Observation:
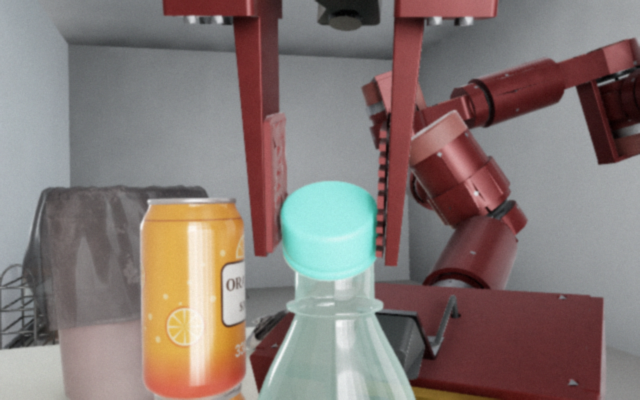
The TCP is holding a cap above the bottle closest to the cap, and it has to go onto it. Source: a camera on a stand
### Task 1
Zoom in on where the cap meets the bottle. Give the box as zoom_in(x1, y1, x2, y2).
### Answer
zoom_in(240, 170, 440, 370)
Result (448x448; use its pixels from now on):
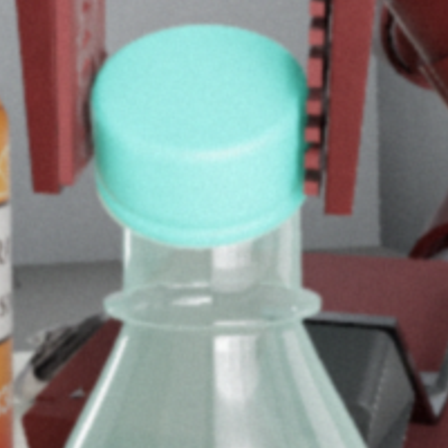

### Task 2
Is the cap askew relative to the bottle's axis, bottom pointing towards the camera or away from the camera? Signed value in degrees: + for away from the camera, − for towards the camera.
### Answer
37

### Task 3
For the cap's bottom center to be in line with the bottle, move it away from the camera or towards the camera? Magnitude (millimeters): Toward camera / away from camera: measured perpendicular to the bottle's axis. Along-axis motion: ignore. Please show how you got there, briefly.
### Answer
Bottom at (203, 171), bottle at (212, 296)
Gap along the axis ≈ 19.6 mm
Pushed straight on, it lands at (205, 298)
Its miss has a component of 2.6 px towards the camera
Scale that way ≈ 1.19 px/mm
Offset = 2.6 / 1.19 = 2.2 mm
Final answer: away, 2.2 mm

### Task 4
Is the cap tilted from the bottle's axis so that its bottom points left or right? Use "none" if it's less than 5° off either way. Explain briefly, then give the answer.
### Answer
Bottom at (203, 171)
10 mm back along its center line: (201, 121)
If it were straight, that would be at (202, 106)
The difference has a component of 1.6 px left
At about 6.61 px/mm, that's 1.6 / 6.61 = 0.2 mm
Its top leans asin(0.2 / 10) = 1° that way, so its bottom points right
Final answer: none
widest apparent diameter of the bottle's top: 216 px
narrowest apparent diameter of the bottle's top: 40 px
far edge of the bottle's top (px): (211, 278)
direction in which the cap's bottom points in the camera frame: [0.05, 0.80, 0.60]
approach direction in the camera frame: [0.02, 1.00, 0.00]
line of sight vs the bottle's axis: 80°
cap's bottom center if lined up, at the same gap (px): (210, 170)
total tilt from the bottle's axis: 37°
